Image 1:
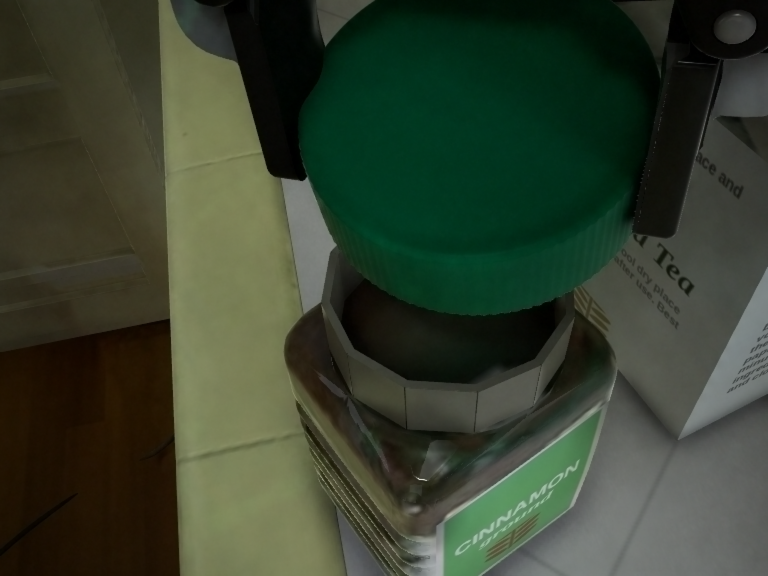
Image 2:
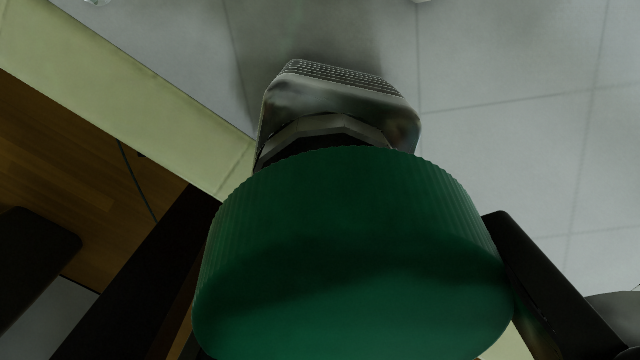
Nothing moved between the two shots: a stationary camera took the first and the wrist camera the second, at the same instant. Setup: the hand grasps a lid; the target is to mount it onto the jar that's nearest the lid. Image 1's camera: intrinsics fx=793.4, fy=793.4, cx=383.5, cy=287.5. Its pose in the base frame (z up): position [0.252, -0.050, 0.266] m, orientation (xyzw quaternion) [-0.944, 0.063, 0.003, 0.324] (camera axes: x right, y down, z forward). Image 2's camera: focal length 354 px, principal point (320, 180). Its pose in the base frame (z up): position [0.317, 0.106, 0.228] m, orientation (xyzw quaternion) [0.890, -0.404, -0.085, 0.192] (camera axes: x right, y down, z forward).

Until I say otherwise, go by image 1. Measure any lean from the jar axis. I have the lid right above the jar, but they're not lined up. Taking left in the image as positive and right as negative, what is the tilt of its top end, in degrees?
6°
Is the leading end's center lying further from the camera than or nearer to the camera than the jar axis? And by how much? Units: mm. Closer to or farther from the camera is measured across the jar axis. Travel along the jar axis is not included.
Further, 3.5 mm
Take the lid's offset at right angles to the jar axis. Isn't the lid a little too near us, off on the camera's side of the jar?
No
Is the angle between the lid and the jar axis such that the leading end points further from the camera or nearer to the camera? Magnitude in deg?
Further, 13°
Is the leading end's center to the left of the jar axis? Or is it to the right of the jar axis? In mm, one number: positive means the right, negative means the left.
+5.7
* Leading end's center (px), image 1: (479, 164)
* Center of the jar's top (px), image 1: (447, 283)
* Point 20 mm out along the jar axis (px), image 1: (448, 226)
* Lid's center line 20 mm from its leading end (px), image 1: (471, 102)
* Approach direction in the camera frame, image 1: [0.05, 0.61, 0.79]
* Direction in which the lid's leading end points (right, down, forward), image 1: [0.17, 0.42, 0.89]
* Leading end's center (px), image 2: (343, 255)
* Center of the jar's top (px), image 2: (329, 209)
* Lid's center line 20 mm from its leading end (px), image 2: (353, 330)
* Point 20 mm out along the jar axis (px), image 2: (331, 242)
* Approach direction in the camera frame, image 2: [0.00, -0.41, 0.91]
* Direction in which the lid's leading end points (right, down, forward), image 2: [-0.05, -0.62, 0.78]
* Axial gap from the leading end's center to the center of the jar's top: 35.0 mm
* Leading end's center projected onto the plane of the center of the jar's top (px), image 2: (336, 193)
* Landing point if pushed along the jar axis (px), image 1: (472, 272)
